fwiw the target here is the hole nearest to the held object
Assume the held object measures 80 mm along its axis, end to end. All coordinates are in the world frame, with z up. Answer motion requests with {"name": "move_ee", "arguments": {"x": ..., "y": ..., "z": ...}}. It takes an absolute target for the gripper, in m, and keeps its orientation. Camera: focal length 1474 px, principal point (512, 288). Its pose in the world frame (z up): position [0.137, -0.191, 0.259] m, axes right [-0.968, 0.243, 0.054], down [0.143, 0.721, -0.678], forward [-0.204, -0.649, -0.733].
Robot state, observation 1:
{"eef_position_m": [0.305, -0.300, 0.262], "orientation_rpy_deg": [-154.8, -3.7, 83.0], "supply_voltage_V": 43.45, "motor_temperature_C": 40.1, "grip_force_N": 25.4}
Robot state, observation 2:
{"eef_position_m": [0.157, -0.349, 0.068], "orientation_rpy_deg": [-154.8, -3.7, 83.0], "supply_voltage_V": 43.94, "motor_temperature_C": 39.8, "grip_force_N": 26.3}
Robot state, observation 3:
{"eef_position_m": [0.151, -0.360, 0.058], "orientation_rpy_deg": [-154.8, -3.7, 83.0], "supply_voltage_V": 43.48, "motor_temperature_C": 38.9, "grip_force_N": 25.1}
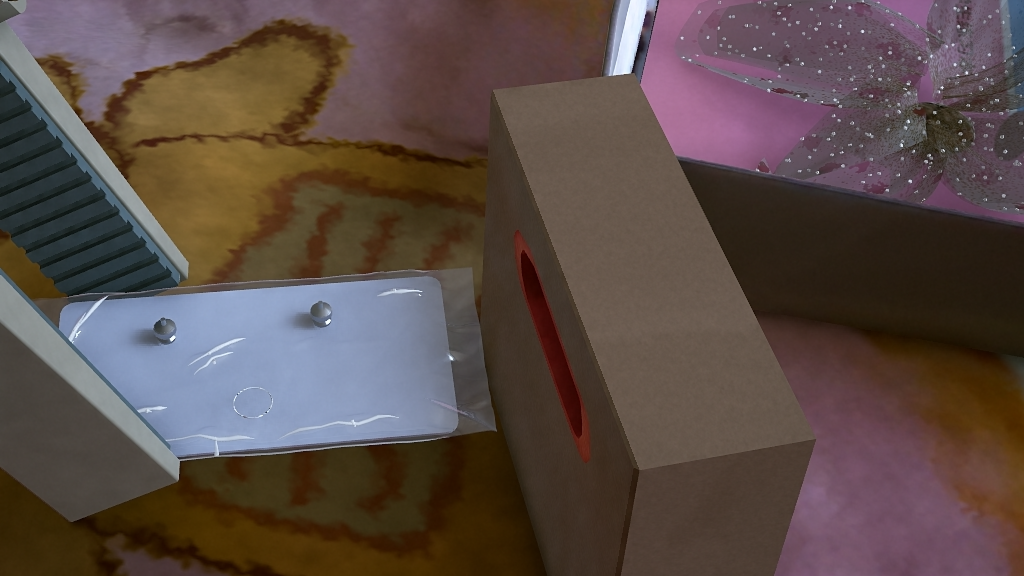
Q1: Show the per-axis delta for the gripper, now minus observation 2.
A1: [-0.006, -0.011, -0.010]

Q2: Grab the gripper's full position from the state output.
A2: [0.151, -0.360, 0.058]

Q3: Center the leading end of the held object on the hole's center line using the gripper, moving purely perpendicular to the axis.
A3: {"name": "move_ee", "arguments": {"x": 0.151, "y": -0.358, "z": 0.060}}
